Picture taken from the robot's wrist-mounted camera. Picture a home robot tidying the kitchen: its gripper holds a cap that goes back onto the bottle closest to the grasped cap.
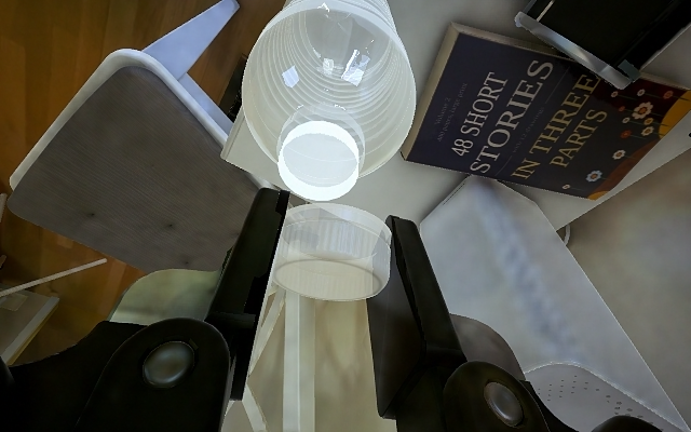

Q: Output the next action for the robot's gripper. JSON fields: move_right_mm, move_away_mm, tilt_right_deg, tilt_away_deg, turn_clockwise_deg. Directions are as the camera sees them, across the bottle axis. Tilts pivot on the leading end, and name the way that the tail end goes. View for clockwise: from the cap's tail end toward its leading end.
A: {"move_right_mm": -5.8, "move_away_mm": -5.4, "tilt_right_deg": 1, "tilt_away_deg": -15, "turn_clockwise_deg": 0}
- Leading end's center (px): (332, 236)
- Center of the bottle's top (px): (318, 169)
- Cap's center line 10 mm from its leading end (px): (328, 276)
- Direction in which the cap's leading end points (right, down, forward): [0.08, -0.83, 0.54]
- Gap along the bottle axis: 18.7 mm
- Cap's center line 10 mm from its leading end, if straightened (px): (329, 270)
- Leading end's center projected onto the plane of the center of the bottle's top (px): (337, 188)
